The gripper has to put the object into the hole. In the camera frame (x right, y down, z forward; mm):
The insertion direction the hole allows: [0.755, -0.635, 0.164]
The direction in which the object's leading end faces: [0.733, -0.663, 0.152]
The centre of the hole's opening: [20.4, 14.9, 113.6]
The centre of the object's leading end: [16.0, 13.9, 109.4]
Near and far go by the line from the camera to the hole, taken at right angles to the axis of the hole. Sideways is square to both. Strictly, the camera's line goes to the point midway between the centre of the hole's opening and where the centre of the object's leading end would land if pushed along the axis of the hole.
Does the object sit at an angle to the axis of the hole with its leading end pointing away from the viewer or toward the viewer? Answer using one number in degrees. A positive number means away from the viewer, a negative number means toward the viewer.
-1.1
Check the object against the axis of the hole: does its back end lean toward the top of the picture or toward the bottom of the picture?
Down
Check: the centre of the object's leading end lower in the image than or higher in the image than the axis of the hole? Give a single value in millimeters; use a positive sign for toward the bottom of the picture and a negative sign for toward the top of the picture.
-2.8
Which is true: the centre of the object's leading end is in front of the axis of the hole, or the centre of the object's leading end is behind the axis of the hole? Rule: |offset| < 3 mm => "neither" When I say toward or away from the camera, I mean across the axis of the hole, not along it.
In front
